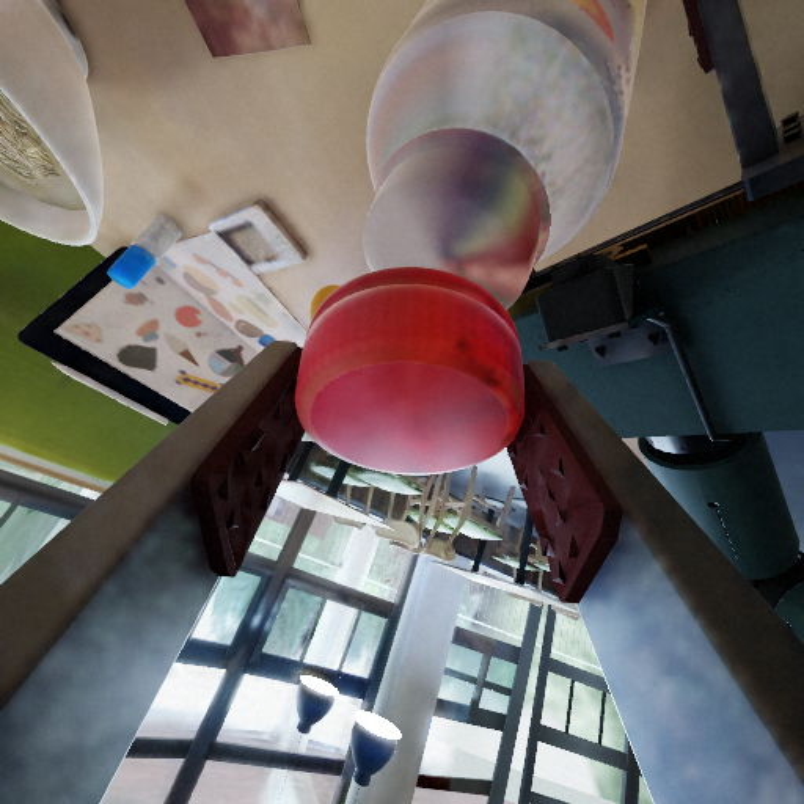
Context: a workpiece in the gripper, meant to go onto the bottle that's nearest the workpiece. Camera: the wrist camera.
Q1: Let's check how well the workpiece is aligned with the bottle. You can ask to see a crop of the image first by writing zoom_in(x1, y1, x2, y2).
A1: zoom_in(210, 80, 660, 530)
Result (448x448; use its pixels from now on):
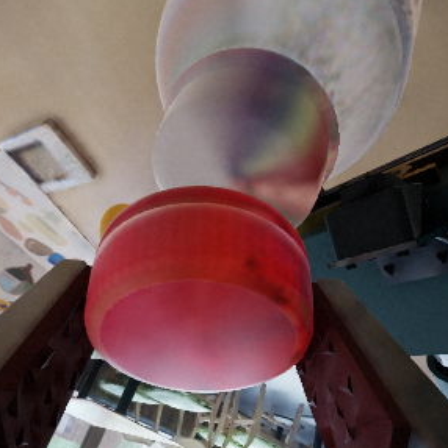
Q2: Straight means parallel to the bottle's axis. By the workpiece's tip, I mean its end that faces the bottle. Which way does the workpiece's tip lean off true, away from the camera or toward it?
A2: Away
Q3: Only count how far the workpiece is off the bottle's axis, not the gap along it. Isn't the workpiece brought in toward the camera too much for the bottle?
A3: No
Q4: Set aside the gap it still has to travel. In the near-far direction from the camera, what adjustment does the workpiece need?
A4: Move it nearer the camera.
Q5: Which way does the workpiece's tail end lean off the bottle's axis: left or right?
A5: right
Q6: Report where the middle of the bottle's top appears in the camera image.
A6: [229, 185]
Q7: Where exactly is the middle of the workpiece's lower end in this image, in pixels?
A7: [200, 275]
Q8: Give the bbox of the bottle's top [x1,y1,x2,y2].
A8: [150, 102, 315, 242]
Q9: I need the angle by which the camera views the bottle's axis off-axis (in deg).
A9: 45 degrees
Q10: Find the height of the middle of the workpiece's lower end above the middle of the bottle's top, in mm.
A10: 20.3 mm
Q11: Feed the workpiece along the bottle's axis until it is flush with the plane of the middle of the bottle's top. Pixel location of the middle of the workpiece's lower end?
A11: [229, 203]
